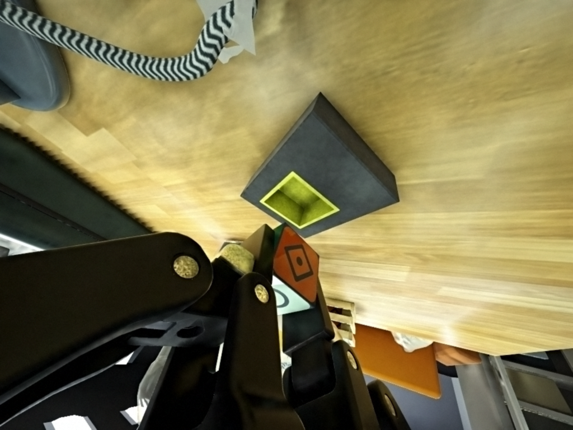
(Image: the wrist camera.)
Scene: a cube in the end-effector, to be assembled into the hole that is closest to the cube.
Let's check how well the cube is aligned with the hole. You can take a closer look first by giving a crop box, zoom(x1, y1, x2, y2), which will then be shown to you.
zoom(230, 140, 400, 310)
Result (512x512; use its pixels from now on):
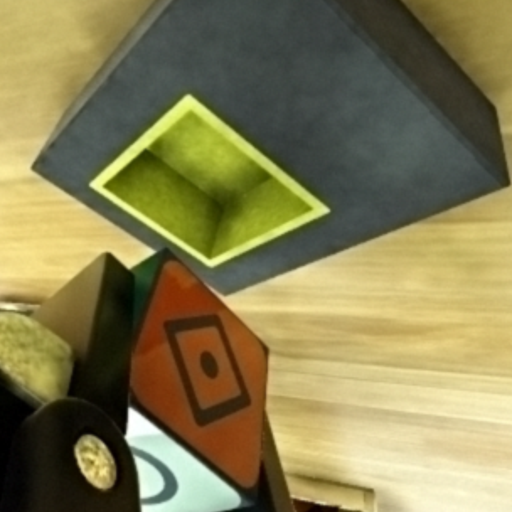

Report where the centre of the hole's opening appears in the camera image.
[201, 197]

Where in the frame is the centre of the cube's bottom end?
[163, 327]

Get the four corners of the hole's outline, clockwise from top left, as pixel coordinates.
[101, 186], [190, 109], [314, 209], [209, 260]

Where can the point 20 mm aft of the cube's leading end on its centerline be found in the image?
[136, 419]

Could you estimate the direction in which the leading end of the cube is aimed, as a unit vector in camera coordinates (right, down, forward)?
[0.21, -0.58, 0.79]

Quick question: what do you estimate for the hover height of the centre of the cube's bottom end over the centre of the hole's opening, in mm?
25.7 mm

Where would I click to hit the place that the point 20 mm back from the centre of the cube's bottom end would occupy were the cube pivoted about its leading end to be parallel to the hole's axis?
[131, 432]

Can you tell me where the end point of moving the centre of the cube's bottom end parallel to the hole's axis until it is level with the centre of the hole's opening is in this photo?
[193, 226]

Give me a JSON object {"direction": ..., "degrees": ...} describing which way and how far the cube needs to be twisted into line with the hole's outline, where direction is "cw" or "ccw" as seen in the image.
{"direction": "ccw", "degrees": 6}

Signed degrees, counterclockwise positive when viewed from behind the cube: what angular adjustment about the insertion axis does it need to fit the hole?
+6

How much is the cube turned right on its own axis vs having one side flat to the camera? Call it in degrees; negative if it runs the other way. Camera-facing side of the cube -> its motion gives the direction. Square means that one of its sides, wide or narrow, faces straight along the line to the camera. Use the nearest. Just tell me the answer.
36

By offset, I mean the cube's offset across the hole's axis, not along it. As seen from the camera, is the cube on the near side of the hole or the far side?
far

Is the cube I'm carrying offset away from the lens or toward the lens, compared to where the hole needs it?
It's offset away from the lens.

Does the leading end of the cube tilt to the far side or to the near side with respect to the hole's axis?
Far side

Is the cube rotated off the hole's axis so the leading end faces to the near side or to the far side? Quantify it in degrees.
Far side, 16°

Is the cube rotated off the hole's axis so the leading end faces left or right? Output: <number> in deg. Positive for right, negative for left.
0
